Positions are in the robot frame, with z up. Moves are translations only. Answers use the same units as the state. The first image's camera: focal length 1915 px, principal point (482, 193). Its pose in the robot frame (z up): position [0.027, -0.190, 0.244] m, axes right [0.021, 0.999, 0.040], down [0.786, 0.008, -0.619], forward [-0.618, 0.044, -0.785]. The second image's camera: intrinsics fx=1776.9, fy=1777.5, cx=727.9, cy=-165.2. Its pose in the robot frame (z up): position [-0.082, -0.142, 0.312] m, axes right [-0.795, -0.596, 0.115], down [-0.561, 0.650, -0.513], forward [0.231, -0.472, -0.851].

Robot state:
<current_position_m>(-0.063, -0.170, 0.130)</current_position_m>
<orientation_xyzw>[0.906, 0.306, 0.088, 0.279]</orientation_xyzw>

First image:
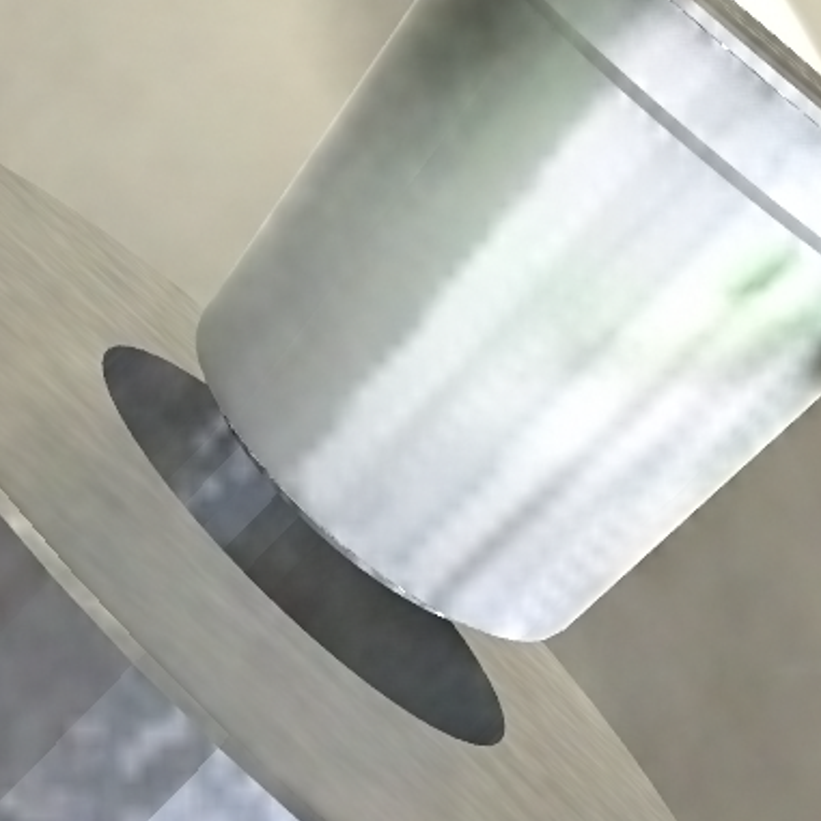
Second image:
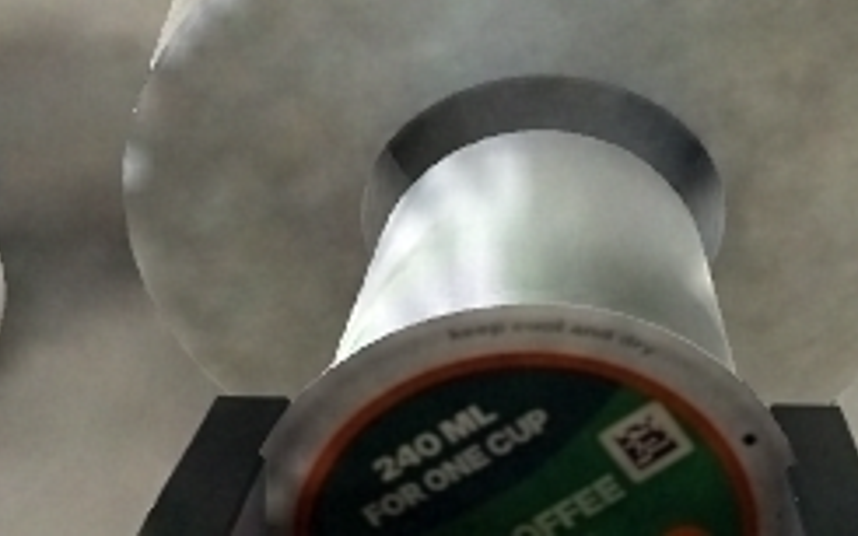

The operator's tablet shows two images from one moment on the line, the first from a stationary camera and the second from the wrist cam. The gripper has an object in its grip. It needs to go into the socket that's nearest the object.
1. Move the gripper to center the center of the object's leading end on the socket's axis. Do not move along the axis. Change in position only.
(0.000, 0.000, 0.001)
